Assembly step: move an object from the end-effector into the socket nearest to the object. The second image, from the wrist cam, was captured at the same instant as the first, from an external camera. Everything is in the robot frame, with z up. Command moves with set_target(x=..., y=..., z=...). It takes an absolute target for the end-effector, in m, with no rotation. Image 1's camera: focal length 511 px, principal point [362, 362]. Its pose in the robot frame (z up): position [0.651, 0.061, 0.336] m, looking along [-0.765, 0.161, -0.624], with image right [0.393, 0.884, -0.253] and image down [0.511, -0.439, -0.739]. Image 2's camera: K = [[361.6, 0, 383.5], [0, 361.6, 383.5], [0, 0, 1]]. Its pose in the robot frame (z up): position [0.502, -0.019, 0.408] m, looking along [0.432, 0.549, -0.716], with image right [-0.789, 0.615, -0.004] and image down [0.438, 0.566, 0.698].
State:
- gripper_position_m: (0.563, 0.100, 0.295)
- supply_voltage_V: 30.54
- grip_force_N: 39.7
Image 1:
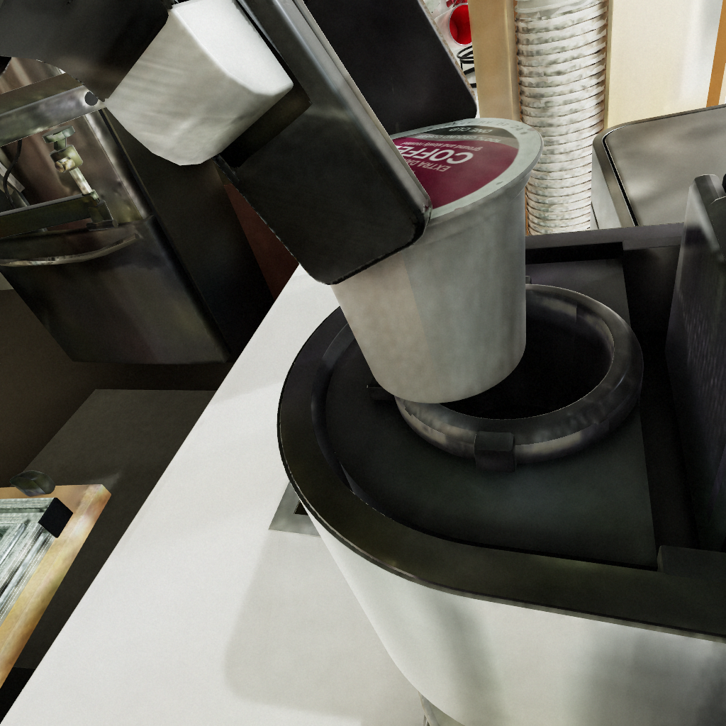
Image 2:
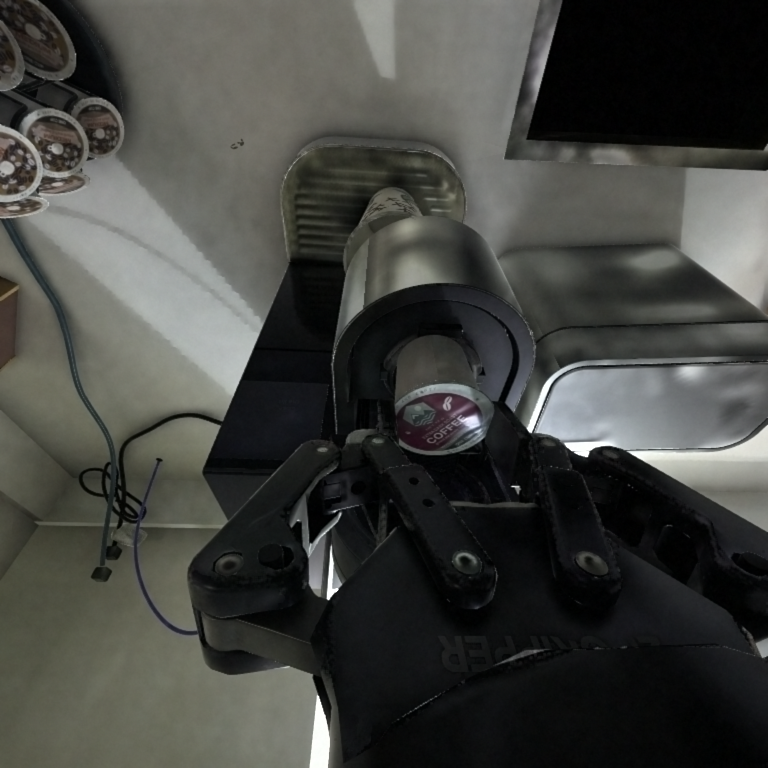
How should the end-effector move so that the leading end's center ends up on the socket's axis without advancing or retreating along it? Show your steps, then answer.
Now at (0.563, 0.100, 0.295)
Move by (0.007, 0.012, 0.000)
x: 0.563 + 0.007 = 0.570
y: 0.100 + 0.012 = 0.112
z: 0.295 + 0.000 = 0.295
=> set_target(x=0.570, y=0.112, z=0.295)

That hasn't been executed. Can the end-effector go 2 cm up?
set_target(x=0.563, y=0.100, z=0.315)
